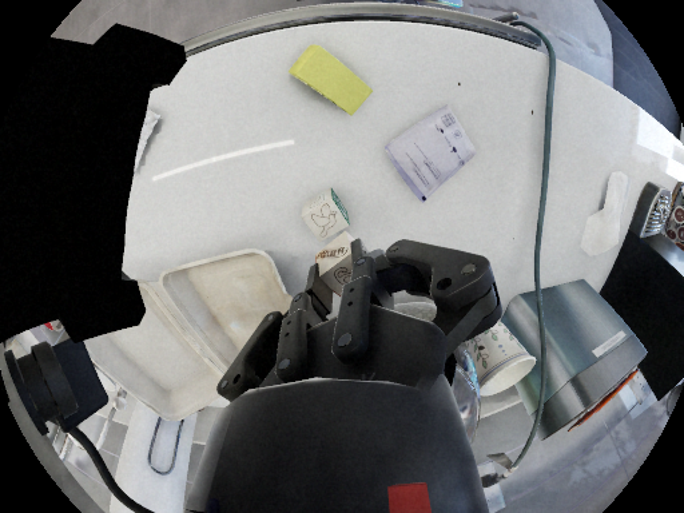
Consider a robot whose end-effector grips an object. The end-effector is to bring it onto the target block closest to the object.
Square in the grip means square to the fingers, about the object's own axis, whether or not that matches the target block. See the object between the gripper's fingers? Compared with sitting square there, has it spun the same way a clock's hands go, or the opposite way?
It has spun the opposite way to a clock's hands, by 8°.
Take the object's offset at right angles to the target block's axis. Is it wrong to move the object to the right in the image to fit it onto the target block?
Yes
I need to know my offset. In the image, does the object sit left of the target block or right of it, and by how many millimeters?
Right of it, 10 mm
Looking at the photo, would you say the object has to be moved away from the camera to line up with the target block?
No
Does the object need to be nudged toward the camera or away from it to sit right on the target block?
Toward it
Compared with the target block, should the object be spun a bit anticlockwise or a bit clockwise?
clockwise
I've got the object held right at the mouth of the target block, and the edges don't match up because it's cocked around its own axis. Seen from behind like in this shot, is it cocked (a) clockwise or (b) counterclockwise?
b
